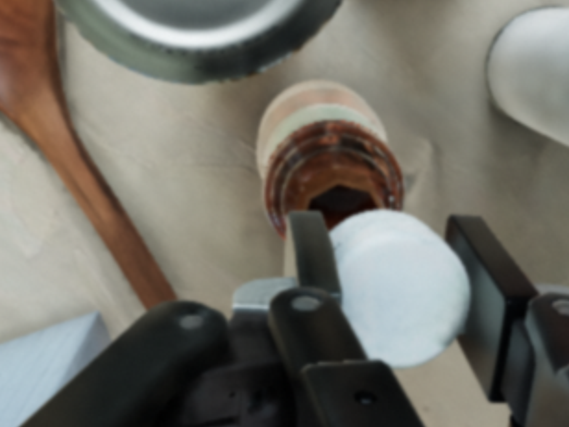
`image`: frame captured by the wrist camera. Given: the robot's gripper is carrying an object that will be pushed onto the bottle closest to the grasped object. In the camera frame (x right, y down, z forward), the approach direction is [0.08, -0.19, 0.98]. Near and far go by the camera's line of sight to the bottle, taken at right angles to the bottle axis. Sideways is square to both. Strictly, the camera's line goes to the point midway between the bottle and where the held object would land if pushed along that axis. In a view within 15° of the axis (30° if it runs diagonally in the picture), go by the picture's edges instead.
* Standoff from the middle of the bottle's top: 35.9 mm
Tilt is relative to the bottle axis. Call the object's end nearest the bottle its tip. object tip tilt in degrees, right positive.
-5
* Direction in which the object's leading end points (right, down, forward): [0.01, -0.12, 0.99]
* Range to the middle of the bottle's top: 21.3 cm
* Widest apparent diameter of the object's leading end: 137 px
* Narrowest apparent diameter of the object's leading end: 132 px
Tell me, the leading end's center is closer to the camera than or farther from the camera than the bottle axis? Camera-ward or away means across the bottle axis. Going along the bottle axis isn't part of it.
Farther
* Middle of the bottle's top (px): [343, 224]
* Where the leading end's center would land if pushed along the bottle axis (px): [362, 230]
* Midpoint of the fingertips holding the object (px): [379, 253]
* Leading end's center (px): [379, 276]
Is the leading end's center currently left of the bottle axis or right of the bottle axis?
Right
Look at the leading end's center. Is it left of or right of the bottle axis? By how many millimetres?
Right, 4.1 mm
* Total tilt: 6°
